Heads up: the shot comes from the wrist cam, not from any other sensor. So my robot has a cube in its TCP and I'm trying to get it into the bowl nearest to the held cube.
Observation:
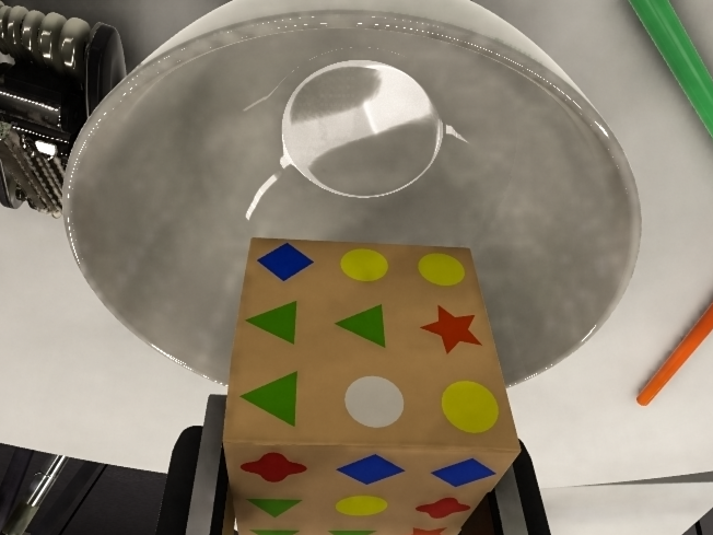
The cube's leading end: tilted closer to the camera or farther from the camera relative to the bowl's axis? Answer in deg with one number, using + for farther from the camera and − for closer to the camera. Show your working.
If it were straight, the cube would be seen about 53° from end-on
It's seen about 48° from end-on
Its rear end leans 53 - 48 = 5° closer to the camera, so its leading end points farther from the camera
Final answer: 5

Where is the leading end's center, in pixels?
(352, 312)

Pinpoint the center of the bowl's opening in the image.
(352, 293)

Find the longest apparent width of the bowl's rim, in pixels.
550 px

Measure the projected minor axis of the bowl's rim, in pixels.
375 px

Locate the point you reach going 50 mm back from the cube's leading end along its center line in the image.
(360, 483)

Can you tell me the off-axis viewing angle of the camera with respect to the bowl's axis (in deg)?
51 degrees

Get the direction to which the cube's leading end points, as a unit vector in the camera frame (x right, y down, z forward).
[-0.04, -0.75, 0.66]

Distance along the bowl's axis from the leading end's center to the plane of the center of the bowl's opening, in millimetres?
6.4 mm

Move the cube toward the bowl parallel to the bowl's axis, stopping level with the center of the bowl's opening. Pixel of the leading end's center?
(353, 294)
